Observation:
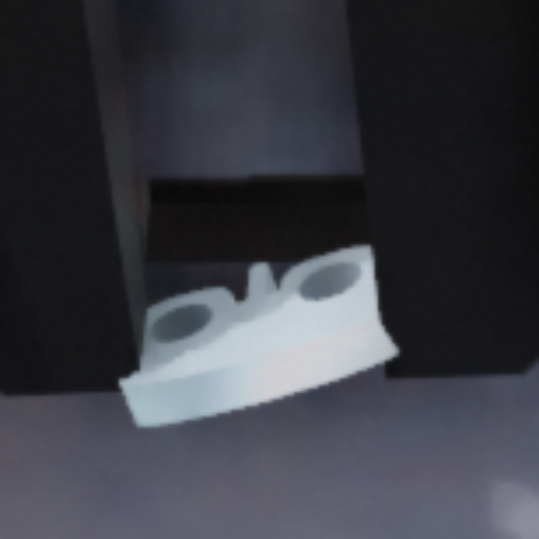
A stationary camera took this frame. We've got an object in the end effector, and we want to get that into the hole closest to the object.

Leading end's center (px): (267, 283)
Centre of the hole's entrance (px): (302, 219)
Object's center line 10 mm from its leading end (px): (260, 362)
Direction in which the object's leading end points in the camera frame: [0.01, -0.55, 0.83]
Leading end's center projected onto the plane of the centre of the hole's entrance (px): (271, 217)
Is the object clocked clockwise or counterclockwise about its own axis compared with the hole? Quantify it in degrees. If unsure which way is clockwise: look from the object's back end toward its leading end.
Counterclockwise, 17 degrees
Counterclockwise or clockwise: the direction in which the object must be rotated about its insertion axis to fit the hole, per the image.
clockwise
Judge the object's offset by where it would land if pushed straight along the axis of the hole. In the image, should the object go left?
No
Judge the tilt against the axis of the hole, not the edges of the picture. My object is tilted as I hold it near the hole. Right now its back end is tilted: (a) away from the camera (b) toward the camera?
b
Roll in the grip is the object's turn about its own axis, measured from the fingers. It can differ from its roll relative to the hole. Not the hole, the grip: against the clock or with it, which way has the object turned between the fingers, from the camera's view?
against
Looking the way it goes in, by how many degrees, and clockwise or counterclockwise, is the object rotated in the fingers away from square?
It's rotated 15° counterclockwise away from square.
